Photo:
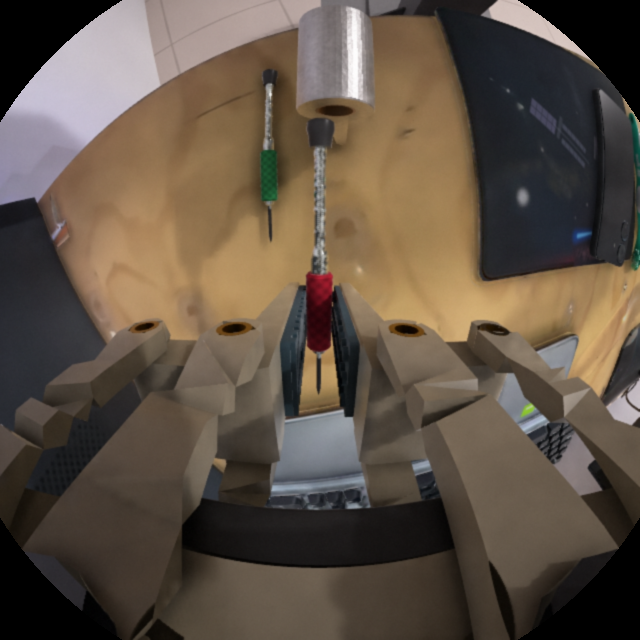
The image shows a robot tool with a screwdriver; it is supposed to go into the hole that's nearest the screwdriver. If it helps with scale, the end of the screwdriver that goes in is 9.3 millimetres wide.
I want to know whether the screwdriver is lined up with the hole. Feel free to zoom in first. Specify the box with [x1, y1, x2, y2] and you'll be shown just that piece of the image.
[230, 50, 400, 220]
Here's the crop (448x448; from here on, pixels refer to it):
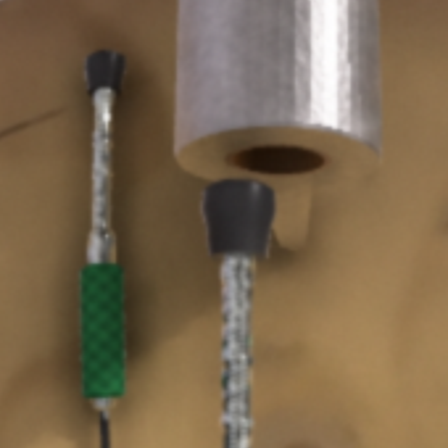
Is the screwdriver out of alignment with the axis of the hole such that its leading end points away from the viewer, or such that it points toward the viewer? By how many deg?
away, 2 degrees
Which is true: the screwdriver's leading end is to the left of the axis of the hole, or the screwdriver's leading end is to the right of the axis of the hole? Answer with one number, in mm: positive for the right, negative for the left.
-5.1
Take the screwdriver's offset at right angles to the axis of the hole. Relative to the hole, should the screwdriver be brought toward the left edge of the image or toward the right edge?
It should be brought toward the right edge.
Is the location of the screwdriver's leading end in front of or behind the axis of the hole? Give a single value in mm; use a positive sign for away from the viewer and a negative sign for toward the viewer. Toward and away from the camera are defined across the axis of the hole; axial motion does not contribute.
-4.2
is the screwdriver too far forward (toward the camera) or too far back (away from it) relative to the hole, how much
too far forward, 4.2 mm
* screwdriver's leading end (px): (238, 187)
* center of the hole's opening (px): (278, 160)
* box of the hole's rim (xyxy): [231, 146, 324, 174]
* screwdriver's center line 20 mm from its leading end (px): (237, 331)
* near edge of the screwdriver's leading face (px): (237, 176)
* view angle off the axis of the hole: 70 degrees
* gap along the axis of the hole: 5.6 mm
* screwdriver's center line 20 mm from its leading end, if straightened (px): (237, 331)
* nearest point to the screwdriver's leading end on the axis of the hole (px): (278, 196)
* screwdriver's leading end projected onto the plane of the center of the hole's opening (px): (239, 150)
